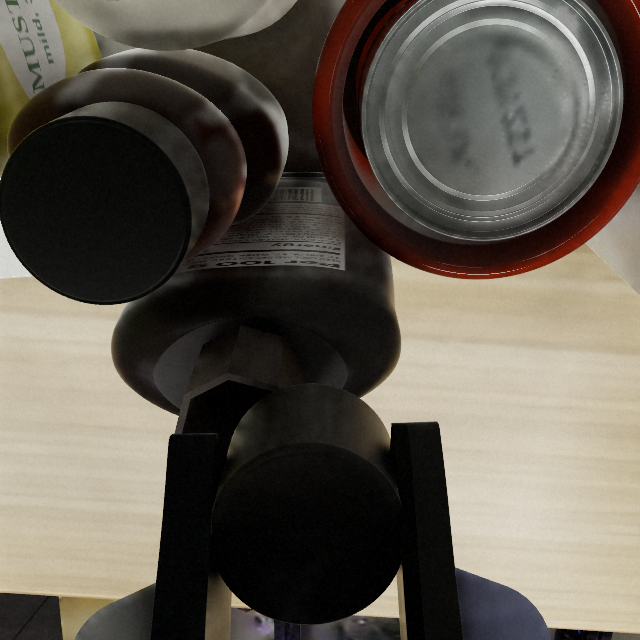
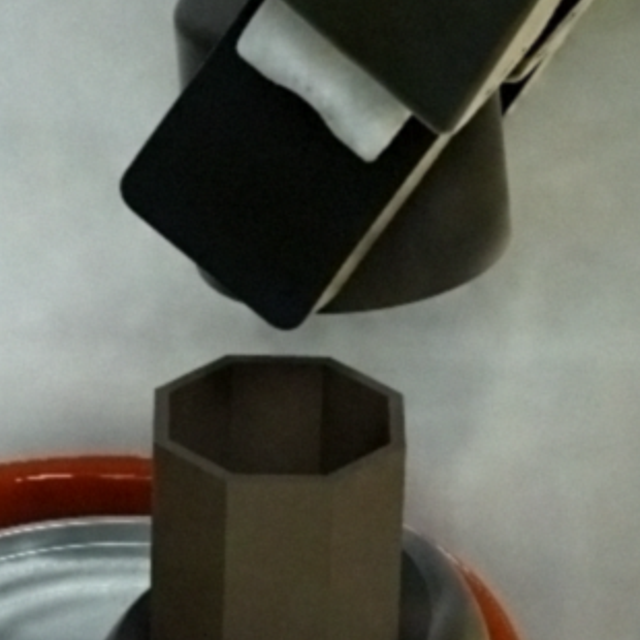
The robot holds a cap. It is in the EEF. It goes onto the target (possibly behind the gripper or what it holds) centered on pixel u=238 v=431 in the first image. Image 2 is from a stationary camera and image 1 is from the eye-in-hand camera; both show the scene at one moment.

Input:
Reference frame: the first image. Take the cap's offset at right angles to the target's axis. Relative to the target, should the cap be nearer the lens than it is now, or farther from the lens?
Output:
Farther

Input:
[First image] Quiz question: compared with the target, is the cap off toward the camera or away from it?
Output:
Toward it

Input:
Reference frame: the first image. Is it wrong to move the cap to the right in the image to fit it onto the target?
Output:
Yes

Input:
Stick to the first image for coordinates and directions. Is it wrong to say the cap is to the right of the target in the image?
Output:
No

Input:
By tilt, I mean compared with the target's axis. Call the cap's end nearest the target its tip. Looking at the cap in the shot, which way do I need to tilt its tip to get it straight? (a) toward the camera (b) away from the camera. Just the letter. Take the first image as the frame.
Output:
a

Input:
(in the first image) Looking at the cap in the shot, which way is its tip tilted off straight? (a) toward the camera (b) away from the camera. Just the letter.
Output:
b

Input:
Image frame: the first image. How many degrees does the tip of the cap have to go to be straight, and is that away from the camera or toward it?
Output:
9°, toward the camera
